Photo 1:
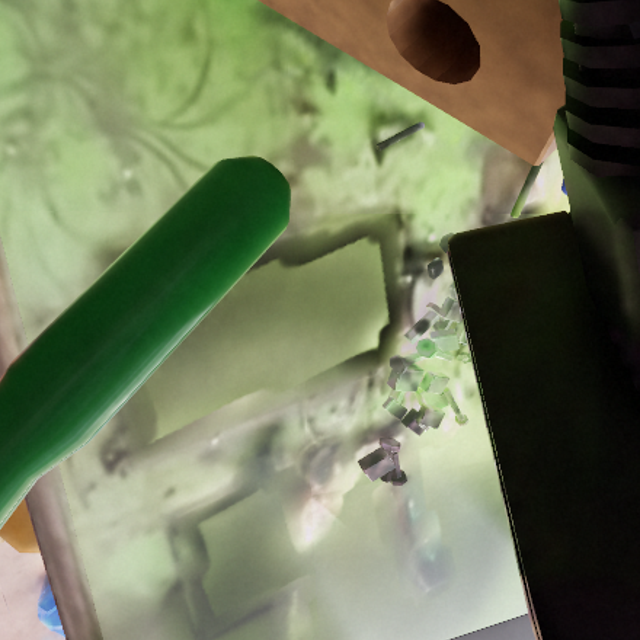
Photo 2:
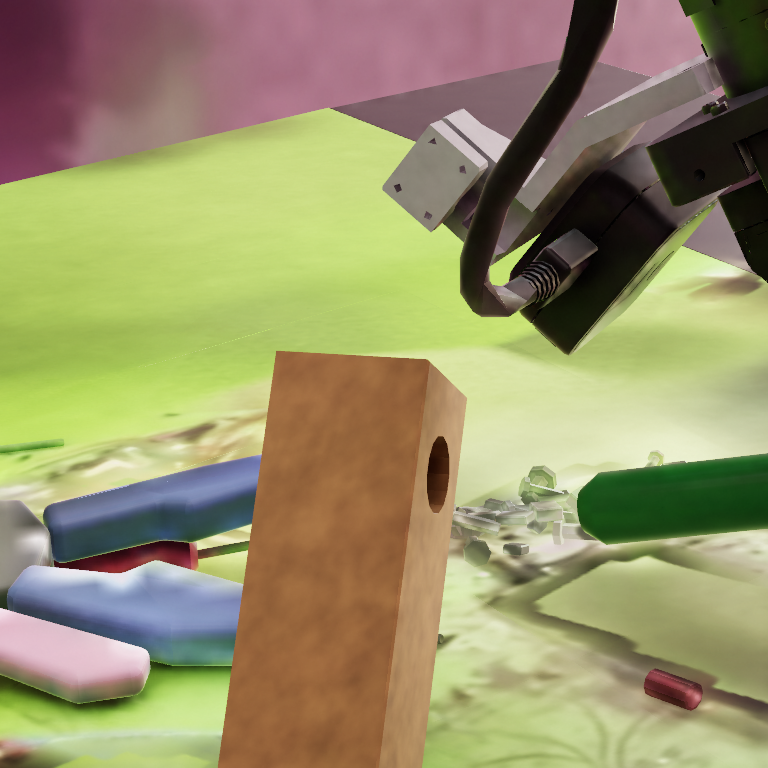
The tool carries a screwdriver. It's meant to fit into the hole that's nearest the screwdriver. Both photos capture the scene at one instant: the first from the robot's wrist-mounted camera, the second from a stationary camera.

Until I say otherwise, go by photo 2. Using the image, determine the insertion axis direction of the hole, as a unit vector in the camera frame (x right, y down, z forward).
[-0.95, -0.06, 0.30]
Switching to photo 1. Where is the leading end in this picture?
[268, 177]
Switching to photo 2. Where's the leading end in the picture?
[584, 510]
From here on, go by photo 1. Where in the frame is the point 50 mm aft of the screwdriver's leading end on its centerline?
[56, 390]
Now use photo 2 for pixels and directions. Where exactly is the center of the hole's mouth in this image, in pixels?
[438, 474]
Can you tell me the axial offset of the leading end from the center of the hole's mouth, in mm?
33.7 mm
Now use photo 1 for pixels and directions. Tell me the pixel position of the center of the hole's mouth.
[430, 40]
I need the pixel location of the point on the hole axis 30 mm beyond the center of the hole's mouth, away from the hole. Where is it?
[298, 160]
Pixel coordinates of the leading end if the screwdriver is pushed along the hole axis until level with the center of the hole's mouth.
[404, 54]
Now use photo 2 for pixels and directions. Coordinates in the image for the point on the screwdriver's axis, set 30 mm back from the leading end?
[708, 496]
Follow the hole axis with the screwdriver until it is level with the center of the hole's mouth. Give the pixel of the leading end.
[443, 500]
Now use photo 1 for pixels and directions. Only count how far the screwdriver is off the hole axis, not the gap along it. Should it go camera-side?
Yes.
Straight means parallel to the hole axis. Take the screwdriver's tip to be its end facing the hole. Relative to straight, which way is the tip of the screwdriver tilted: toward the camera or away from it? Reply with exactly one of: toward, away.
away
